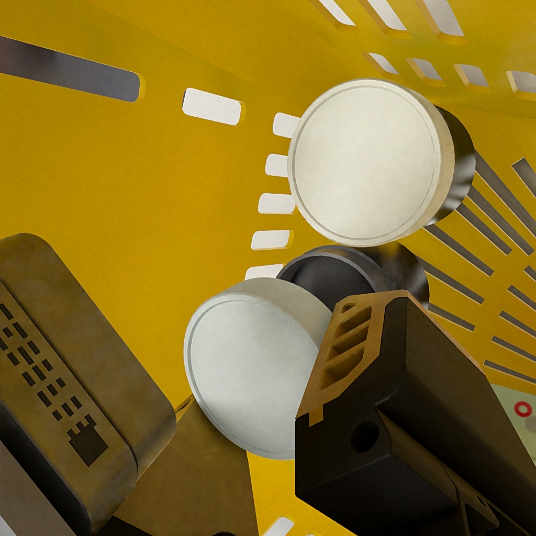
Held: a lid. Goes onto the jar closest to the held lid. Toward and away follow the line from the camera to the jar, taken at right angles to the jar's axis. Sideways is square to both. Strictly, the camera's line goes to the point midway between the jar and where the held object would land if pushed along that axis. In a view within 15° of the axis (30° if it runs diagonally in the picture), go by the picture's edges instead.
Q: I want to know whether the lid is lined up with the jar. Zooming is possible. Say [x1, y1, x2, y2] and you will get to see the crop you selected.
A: [140, 210, 420, 490]
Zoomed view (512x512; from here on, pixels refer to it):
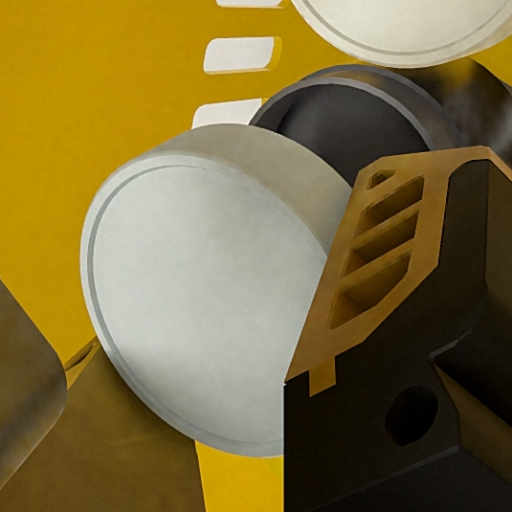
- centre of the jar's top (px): (335, 195)
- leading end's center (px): (253, 271)
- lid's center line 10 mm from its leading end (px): (222, 296)
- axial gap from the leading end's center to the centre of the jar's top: 34 mm
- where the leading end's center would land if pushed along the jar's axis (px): (338, 223)
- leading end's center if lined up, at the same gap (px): (249, 239)
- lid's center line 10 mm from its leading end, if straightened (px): (222, 289)

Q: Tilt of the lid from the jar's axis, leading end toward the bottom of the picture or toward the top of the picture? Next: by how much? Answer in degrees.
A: 6 degrees up

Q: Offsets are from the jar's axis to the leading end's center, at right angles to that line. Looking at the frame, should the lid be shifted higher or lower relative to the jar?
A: Higher

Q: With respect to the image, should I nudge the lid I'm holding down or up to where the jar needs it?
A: up

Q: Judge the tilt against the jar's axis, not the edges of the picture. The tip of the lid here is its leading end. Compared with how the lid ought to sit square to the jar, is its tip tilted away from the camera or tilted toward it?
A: Toward it

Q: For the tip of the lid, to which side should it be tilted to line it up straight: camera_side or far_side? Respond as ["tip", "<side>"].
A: ["tip", "far_side"]
